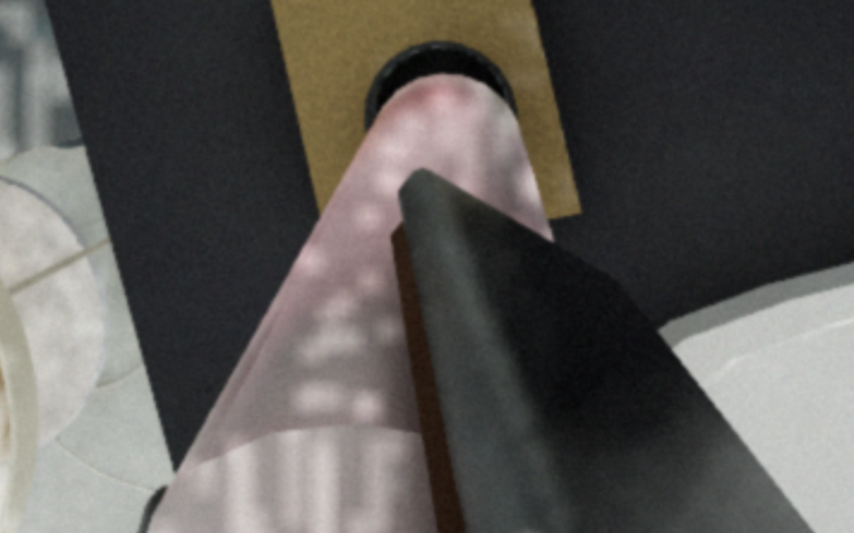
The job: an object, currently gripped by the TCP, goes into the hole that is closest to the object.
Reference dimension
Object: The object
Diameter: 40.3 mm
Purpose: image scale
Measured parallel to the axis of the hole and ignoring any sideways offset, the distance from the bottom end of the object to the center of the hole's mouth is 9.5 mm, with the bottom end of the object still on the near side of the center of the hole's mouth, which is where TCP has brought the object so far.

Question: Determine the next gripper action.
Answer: Tilt the object's back end 11° toward the top of the picture, pivoting on its leading end. Shift the object 2 mm left and 7 mm toward the top of the picture. Then slide it straight in.
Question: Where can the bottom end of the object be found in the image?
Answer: (445,146)
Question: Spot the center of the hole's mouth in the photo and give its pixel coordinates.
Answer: (439,117)
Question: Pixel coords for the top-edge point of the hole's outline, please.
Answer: (439,46)
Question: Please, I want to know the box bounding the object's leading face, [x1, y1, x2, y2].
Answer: [373, 74, 521, 214]
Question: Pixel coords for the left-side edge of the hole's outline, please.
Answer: (369,116)
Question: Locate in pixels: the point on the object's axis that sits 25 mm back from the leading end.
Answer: (441,182)
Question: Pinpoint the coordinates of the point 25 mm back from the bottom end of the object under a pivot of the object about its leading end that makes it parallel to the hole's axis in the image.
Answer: (443,162)
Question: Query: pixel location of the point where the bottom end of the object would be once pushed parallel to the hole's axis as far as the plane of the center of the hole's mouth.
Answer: (446,141)
